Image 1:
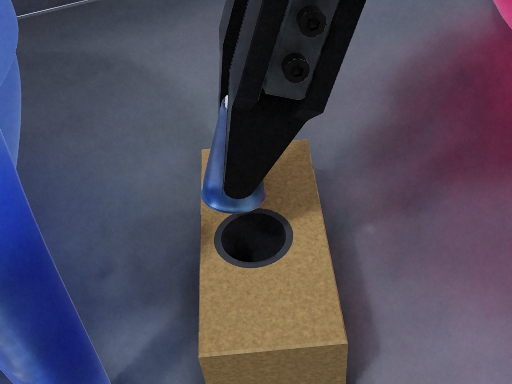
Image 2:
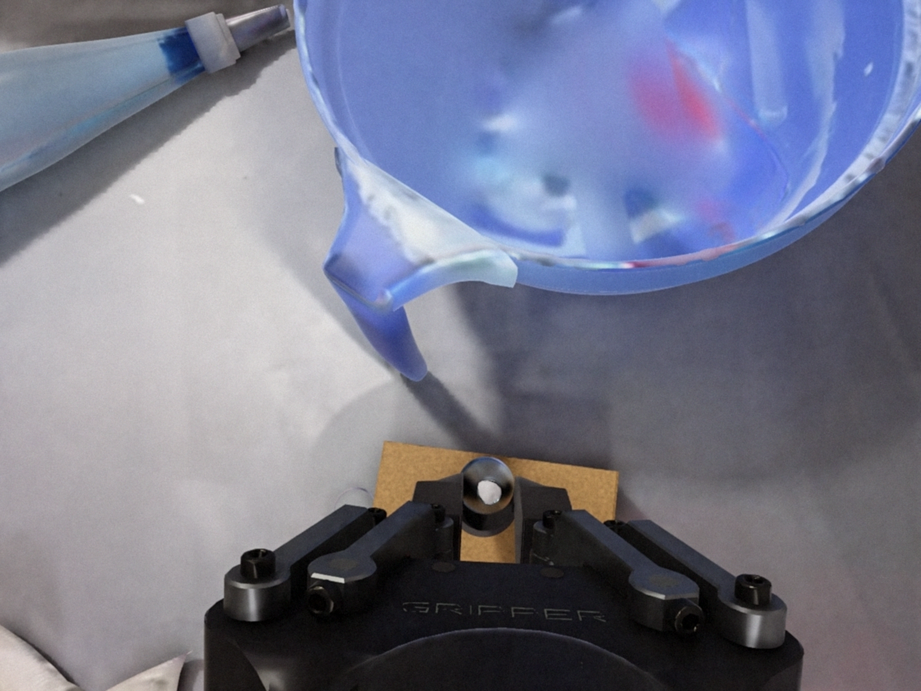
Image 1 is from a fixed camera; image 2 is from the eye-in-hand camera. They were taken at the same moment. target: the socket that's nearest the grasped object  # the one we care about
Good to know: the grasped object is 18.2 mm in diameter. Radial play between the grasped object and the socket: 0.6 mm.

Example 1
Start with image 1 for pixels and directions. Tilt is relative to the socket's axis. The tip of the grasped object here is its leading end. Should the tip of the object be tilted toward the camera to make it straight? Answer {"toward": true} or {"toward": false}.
{"toward": false}
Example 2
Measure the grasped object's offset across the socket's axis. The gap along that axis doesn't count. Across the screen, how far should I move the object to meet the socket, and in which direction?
4.1 mm to the right
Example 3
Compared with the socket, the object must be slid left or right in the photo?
Right
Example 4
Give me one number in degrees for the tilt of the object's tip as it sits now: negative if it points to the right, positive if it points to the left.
+8°
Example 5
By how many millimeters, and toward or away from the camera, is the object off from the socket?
1.9 mm away from the camera.
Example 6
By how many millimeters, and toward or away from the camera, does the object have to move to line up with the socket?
1.9 mm toward the camera.
